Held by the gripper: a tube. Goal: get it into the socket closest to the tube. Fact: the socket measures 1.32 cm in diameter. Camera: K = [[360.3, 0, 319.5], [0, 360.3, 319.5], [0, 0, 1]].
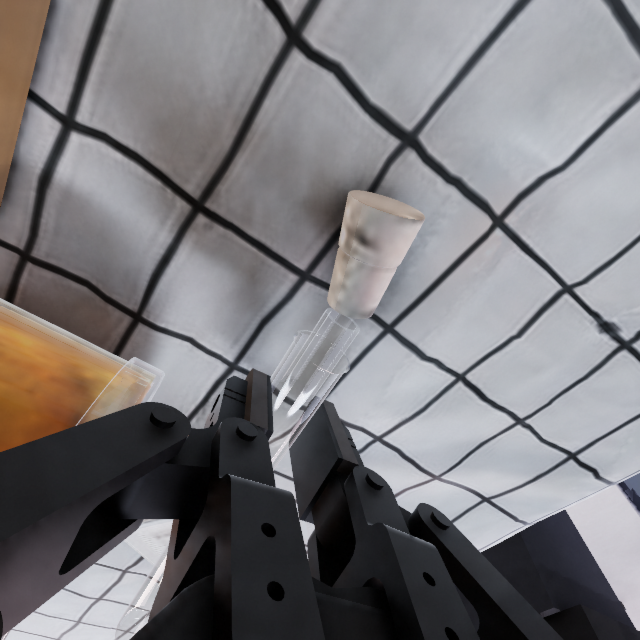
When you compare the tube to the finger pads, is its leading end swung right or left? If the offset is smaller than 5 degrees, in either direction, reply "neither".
neither

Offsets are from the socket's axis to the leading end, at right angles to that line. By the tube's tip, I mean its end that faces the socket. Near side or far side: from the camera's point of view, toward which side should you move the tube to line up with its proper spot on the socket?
Far side

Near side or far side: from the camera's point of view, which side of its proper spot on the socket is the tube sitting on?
Near side

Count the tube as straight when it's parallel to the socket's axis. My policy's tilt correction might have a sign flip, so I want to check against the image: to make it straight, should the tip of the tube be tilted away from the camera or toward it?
The tip should be tilted toward the camera.

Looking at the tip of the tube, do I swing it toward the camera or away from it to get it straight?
Toward
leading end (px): [343, 320]
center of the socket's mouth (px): [349, 306]
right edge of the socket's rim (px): [370, 313]
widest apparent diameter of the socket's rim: 44 px
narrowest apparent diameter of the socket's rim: 19 px
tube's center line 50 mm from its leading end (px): [269, 429]
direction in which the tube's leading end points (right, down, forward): [0.50, -0.79, -0.36]
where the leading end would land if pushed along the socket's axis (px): [347, 308]
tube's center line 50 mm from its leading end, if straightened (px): [303, 429]
